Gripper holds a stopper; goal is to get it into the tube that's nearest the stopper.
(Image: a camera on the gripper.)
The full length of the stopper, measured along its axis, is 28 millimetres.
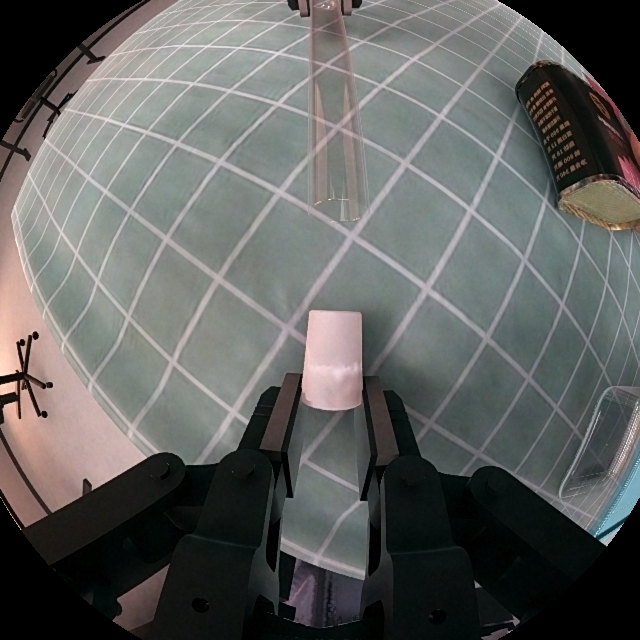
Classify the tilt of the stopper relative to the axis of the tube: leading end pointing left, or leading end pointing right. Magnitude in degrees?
right, 3°

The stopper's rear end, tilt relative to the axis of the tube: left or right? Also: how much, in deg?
left, 3°

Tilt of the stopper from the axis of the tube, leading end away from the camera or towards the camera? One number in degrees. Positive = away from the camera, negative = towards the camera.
1

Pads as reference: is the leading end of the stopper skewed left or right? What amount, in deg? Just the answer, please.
0°

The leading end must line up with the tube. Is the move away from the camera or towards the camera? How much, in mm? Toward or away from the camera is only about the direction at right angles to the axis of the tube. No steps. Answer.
0 mm
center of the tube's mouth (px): [338, 213]
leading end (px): [335, 311]
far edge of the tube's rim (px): [338, 222]
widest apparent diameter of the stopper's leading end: 52 px
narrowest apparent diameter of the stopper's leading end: 1 px
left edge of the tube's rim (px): [310, 214]
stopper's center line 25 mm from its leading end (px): [331, 390]
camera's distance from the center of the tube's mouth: 8.3 cm
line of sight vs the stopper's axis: 89°
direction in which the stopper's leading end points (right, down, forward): [0.04, -1.00, -0.02]
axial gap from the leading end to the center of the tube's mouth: 31 mm
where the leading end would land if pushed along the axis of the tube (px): [333, 213]
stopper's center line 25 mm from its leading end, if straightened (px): [336, 390]
